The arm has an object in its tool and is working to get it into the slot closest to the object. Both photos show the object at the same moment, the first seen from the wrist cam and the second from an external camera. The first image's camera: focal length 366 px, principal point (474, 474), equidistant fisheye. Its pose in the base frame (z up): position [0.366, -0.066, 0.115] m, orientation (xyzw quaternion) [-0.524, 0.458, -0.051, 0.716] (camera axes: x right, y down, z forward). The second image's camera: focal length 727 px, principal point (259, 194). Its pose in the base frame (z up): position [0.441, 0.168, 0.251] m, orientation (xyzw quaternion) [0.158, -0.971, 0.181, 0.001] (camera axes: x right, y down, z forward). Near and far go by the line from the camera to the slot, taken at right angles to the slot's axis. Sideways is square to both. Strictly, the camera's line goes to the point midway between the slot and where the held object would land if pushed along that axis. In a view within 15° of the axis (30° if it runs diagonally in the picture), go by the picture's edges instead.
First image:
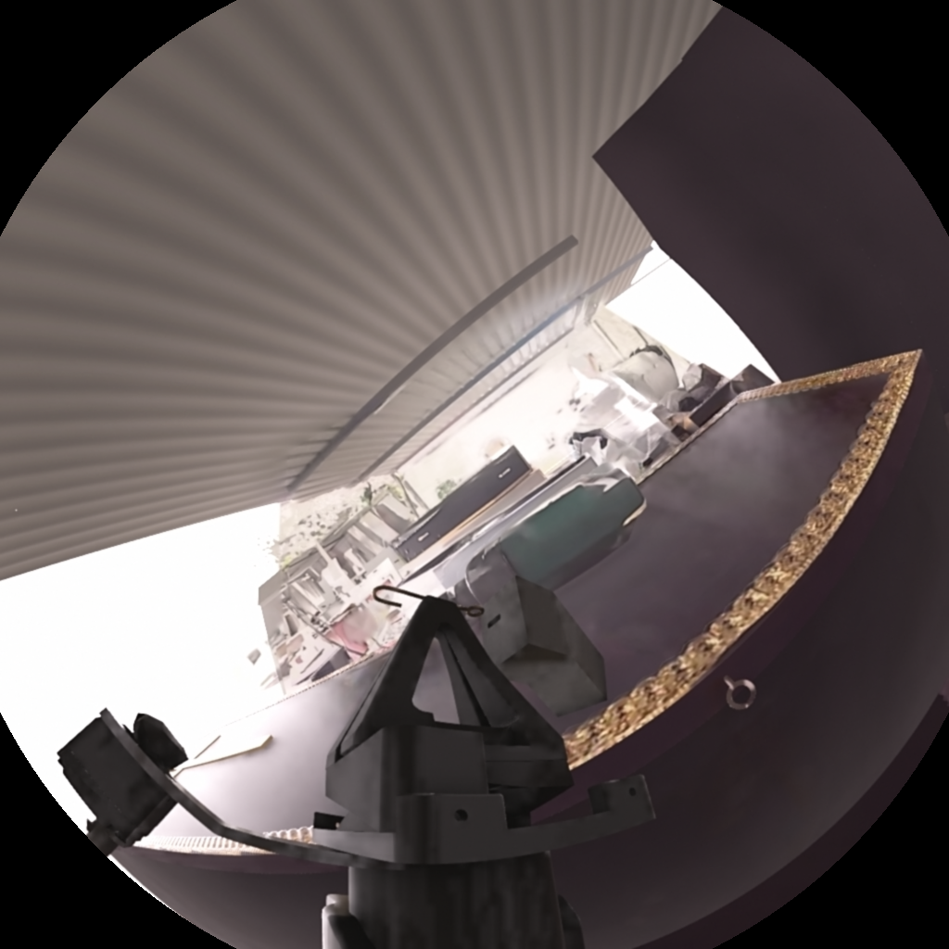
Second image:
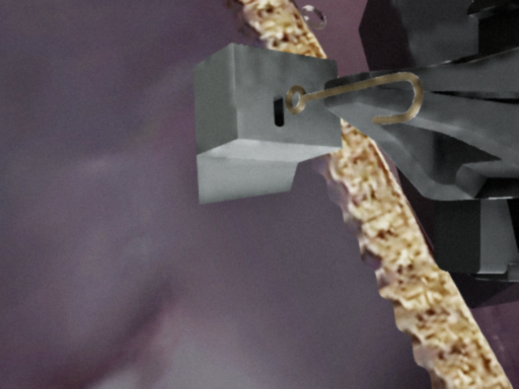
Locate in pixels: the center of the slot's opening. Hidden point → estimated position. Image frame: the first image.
(494, 621)
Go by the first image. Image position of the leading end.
(483, 613)
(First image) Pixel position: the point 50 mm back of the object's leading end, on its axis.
(375, 586)
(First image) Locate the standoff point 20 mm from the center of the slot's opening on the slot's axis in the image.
(457, 607)
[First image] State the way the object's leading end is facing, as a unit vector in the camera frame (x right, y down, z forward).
[0.88, 0.34, 0.33]
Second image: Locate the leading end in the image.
(286, 101)
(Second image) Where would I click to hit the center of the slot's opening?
(278, 110)
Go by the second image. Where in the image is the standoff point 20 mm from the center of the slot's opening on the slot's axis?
(320, 92)
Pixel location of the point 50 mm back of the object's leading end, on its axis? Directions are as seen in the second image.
(421, 78)
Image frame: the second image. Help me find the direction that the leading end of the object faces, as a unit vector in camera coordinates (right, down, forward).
[-0.59, 0.00, 0.81]
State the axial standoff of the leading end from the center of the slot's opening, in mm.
7 mm
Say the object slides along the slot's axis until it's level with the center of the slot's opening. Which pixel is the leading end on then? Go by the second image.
(273, 106)
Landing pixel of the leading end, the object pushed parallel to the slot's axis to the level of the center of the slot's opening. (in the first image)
(494, 617)
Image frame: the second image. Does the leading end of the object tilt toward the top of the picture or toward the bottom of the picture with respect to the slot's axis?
Up
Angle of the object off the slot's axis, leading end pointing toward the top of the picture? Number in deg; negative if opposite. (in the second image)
9
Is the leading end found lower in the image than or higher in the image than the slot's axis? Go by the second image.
Higher
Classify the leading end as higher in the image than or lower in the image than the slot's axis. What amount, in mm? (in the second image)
Higher, 2 mm
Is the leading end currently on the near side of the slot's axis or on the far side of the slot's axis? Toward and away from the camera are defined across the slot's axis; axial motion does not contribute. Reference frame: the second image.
Near side
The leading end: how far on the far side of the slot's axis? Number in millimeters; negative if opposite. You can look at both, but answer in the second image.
-1
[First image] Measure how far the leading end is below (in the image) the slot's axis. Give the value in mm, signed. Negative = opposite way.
-2
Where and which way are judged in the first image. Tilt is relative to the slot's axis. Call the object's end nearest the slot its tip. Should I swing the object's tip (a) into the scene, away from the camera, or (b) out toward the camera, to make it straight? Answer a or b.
a
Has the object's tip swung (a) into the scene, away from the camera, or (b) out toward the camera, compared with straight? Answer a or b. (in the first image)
b
